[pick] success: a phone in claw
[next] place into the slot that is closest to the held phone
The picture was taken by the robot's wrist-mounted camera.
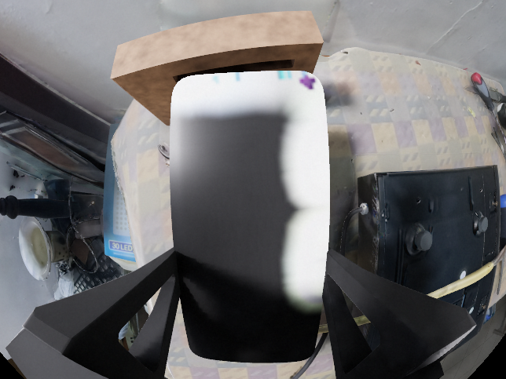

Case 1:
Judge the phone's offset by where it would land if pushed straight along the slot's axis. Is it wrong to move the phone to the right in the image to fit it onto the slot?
Yes
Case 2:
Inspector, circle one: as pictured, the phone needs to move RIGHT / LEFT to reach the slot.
Left
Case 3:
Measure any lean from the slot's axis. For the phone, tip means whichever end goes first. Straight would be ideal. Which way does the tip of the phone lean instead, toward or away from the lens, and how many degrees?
Toward the lens, 9°
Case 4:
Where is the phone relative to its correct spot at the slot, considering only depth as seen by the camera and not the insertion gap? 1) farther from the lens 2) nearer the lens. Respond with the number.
2
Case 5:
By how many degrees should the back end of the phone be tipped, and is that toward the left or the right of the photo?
5°, toward the right.
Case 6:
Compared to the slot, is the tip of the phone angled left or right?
Right.
